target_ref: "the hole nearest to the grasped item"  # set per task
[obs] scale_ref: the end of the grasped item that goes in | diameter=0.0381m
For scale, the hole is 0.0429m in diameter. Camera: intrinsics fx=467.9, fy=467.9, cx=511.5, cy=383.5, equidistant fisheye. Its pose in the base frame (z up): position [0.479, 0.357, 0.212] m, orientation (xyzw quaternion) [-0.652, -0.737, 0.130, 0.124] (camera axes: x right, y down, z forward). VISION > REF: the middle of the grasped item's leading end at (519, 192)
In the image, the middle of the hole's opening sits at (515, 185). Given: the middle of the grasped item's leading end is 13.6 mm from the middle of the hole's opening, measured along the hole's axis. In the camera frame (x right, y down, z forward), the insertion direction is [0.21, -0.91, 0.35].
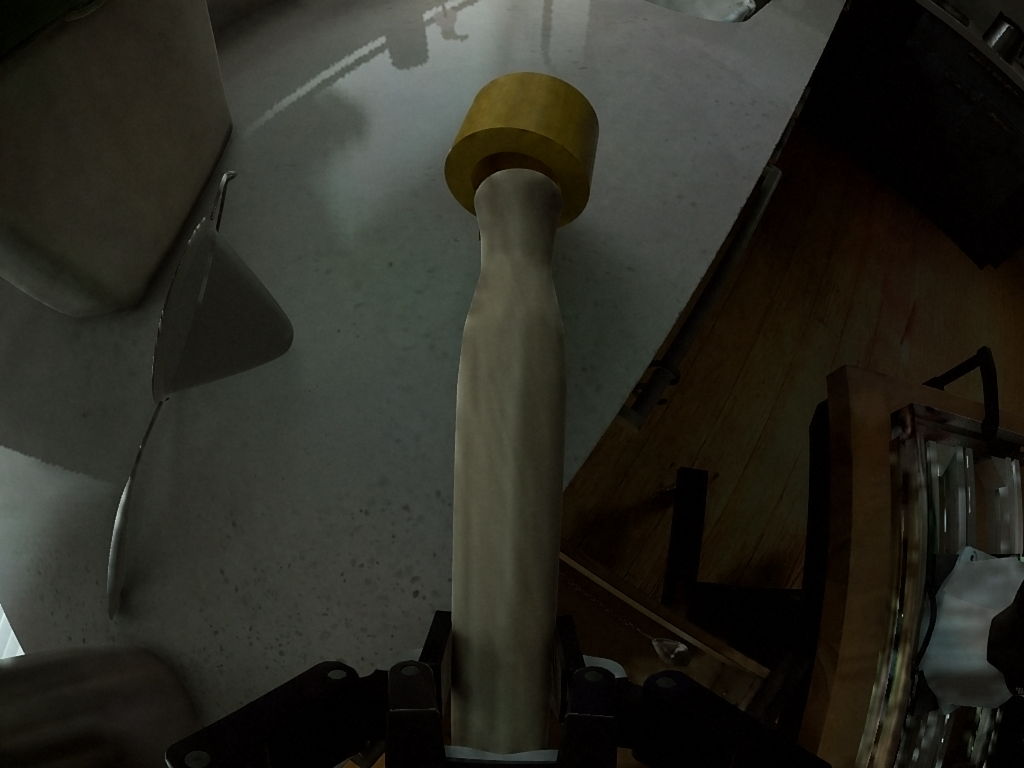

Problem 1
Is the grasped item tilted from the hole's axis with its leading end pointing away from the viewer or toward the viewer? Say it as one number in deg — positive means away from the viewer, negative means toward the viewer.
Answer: -3

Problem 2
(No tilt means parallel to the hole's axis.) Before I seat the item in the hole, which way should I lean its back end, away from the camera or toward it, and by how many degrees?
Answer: Toward the camera, by 3 degrees.

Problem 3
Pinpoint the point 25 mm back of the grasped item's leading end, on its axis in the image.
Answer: (517, 238)

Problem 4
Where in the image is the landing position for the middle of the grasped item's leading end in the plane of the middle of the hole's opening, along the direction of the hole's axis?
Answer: (524, 172)

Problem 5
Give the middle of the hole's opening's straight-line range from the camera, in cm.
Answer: 22.6 cm

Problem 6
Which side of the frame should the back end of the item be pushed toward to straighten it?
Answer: Left

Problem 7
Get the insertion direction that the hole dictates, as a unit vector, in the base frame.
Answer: [-1.00, 0.09, 0.00]

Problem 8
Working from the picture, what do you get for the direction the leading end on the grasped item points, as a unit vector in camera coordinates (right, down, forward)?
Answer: [0.03, -0.96, 0.28]

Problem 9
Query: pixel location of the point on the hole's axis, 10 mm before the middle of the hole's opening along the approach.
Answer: (511, 200)

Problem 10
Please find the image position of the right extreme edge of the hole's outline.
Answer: (559, 198)

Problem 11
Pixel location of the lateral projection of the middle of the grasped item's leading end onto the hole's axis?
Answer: (509, 206)

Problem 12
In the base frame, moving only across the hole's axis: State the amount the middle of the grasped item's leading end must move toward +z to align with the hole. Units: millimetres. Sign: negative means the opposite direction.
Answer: -10

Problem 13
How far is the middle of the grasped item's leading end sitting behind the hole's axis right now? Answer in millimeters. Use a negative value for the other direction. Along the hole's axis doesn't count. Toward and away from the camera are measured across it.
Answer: -11

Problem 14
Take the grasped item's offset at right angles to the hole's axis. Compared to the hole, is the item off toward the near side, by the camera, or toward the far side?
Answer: Toward the near side, 11 mm.
